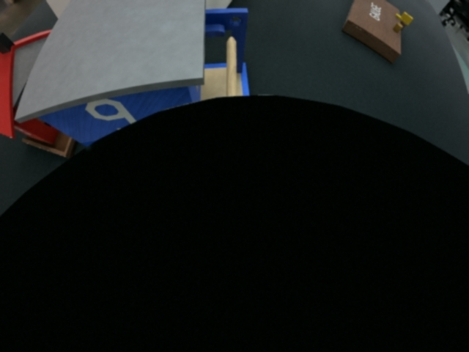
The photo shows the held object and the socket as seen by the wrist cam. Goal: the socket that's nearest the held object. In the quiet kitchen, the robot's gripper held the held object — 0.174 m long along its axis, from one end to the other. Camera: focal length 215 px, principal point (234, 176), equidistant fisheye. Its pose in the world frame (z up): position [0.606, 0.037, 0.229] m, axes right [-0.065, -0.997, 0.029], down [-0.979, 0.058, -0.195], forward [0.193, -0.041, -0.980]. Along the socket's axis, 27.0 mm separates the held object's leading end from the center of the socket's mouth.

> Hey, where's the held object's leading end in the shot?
(231, 37)
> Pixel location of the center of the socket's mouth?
(236, 21)
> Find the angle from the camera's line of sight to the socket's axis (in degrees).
38°
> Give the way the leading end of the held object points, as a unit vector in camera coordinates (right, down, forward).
[0.00, -1.00, 0.00]
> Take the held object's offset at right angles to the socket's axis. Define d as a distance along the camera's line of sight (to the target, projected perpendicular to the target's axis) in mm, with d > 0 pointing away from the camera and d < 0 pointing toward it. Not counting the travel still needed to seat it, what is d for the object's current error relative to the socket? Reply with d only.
-2.5
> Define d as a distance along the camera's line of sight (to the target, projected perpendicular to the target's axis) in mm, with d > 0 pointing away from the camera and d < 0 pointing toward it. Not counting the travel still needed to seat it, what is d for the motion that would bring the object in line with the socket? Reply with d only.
2.5
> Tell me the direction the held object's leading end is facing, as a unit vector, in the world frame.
[0.98, -0.05, 0.19]
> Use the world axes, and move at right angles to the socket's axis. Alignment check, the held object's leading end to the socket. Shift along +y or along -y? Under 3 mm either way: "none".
-y
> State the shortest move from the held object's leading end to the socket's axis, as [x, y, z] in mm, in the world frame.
[0.0, -5.9, -1.9]
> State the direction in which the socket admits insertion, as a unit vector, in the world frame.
[1.00, 0.00, 0.01]
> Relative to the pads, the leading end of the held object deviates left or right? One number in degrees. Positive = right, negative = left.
0
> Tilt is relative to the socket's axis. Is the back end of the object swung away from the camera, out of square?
Yes
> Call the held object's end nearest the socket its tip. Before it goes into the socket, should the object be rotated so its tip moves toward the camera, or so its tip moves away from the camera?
It should be rotated so its tip moves away from the camera.
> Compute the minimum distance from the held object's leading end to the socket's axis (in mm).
6.2 mm
